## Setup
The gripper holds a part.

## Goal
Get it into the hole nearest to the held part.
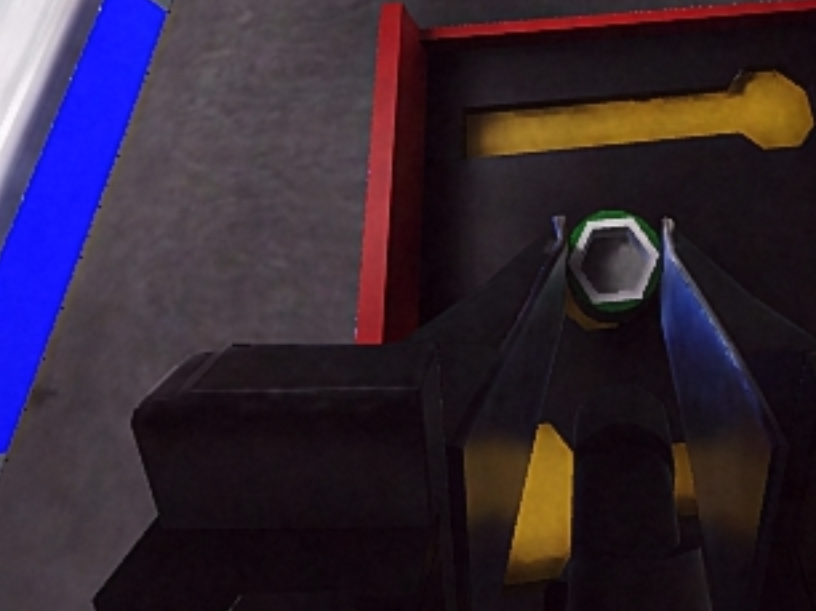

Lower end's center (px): (611, 277)
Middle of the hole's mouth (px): (600, 279)
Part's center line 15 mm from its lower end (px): (612, 266)

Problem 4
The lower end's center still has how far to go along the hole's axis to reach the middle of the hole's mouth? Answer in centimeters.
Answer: Hard to tell from nearly end-on: roughly 0.2 to 1.8 cm. A side view would settle it.
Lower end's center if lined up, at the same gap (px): (599, 277)
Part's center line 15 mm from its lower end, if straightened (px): (611, 272)
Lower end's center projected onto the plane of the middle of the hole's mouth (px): (611, 280)

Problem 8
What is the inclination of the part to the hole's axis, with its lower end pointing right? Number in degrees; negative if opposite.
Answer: -1

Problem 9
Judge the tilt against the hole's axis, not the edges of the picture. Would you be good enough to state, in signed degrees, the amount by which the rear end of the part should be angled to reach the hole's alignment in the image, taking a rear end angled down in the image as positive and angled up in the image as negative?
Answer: +5°

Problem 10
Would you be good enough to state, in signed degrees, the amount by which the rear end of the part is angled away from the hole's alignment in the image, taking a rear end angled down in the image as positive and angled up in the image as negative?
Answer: -5°
